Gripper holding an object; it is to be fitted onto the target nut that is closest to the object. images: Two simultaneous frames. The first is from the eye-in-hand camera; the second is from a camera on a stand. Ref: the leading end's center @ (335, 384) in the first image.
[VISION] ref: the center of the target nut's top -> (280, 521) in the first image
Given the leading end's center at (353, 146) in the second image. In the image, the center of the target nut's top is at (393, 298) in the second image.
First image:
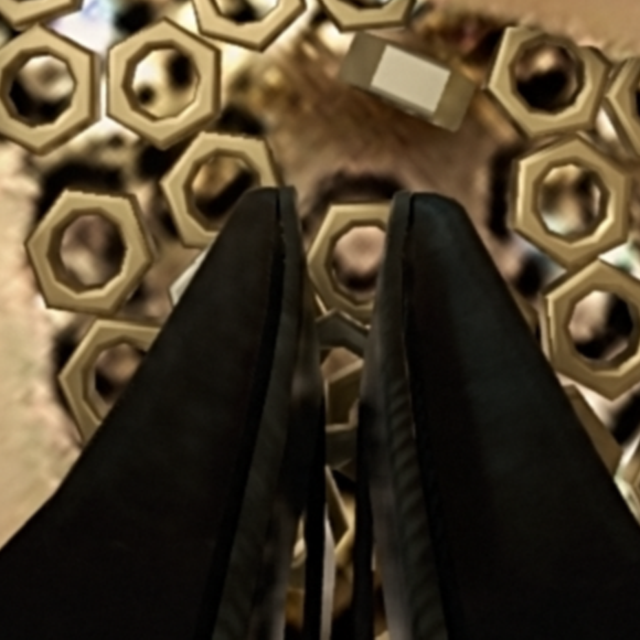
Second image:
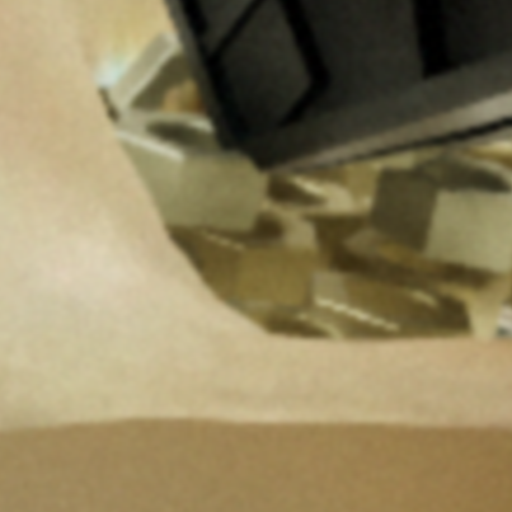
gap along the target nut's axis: 4.7 mm
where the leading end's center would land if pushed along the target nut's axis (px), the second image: (333, 233)
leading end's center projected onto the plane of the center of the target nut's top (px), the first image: (334, 372)

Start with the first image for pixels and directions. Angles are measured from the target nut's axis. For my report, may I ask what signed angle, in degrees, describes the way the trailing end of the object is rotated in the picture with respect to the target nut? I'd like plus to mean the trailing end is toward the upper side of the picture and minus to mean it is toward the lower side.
+4°

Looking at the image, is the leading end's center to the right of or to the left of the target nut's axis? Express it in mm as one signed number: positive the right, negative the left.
3.5

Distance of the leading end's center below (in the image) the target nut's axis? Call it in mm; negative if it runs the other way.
-9.0

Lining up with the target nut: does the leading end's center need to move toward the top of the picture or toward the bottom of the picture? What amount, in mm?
9.0 mm down

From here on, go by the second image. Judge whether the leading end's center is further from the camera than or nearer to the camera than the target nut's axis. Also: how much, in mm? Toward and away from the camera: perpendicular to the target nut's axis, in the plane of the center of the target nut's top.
9.0 mm further

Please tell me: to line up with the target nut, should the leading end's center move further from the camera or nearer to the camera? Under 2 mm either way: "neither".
nearer
